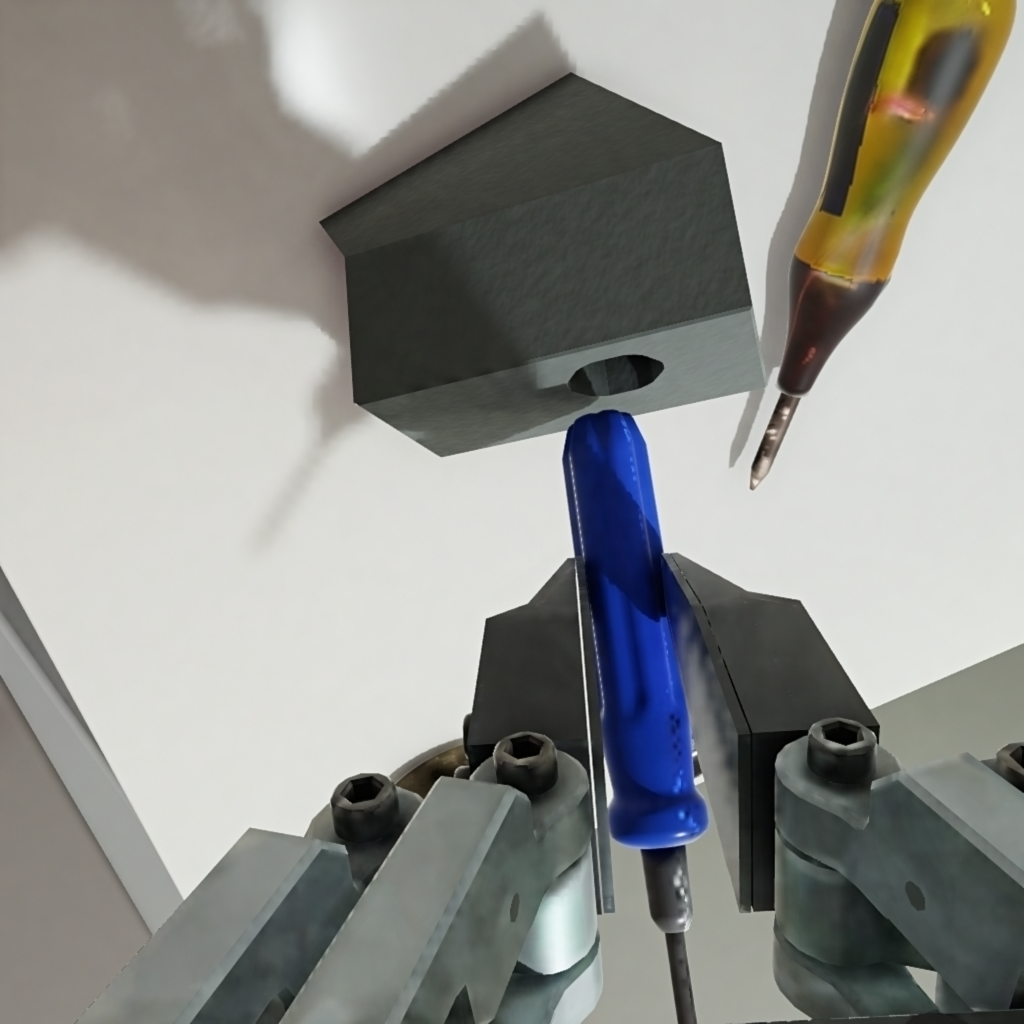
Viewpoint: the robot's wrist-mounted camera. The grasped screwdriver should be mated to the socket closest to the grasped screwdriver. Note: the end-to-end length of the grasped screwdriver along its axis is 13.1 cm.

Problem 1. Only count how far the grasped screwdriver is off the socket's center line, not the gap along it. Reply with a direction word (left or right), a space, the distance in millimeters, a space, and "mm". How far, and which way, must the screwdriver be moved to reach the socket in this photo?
right 3.5 mm

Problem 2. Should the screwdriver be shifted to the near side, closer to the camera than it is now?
Yes

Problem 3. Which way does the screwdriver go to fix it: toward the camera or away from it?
Toward the camera, 2.7 mm.
